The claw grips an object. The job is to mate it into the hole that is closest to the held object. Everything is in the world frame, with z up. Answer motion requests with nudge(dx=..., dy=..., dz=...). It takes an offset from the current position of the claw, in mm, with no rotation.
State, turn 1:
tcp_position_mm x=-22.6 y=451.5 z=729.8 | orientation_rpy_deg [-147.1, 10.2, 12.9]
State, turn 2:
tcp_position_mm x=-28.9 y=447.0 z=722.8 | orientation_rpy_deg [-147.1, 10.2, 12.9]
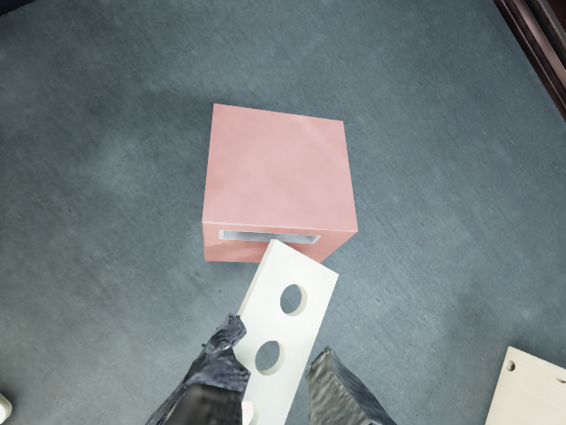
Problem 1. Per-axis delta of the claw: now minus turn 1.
x=-6.3 y=-4.5 z=-7.0

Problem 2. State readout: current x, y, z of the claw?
x=-28.9 y=447.0 z=722.8

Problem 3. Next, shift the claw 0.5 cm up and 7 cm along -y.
nudge(dx=0.0, dy=-70.0, dz=5.0)
